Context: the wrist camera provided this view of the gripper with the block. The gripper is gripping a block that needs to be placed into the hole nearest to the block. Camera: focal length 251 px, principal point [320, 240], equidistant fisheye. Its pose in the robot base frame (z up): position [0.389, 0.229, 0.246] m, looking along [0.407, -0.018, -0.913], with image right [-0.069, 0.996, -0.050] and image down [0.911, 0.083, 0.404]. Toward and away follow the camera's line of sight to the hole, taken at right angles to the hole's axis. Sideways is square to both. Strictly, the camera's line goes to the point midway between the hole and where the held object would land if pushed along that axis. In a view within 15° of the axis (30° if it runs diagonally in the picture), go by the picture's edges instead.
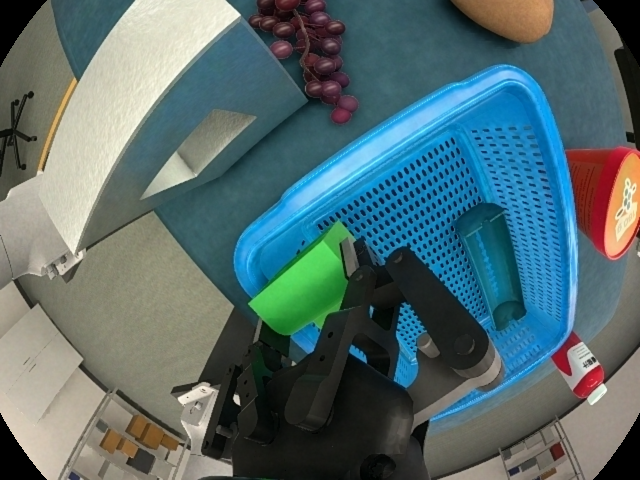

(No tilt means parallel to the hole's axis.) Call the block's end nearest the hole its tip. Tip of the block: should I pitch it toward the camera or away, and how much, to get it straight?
Toward, 14°

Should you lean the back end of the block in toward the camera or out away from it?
away

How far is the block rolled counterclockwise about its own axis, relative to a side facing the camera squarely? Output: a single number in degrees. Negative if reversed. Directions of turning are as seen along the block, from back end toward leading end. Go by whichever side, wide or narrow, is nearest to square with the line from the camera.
24

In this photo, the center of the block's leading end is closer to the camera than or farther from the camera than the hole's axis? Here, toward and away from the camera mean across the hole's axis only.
farther

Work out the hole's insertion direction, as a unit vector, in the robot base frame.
[-0.75, -0.66, 0.00]

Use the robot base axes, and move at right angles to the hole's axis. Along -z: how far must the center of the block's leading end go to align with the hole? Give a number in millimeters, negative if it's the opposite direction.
-12

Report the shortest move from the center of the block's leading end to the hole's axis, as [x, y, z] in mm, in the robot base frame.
[-1.5, 1.7, 12.1]

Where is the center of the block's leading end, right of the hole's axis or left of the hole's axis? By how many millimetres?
right, 3 mm

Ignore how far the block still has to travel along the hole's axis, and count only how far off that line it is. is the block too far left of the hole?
no

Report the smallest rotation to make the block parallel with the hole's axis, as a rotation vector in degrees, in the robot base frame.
[-8, 9, -6]
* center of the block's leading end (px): [297, 257]
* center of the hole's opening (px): [201, 151]
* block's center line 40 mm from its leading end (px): [336, 301]
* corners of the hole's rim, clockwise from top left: [214, 108], [258, 116], [196, 176], [138, 201]
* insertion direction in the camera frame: [-0.60, -0.74, -0.29]
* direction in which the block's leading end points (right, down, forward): [-0.66, -0.75, -0.06]
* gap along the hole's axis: 89 mm
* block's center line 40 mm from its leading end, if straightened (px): [332, 297]
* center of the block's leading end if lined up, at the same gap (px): [297, 265]
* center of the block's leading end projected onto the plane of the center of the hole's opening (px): [208, 152]
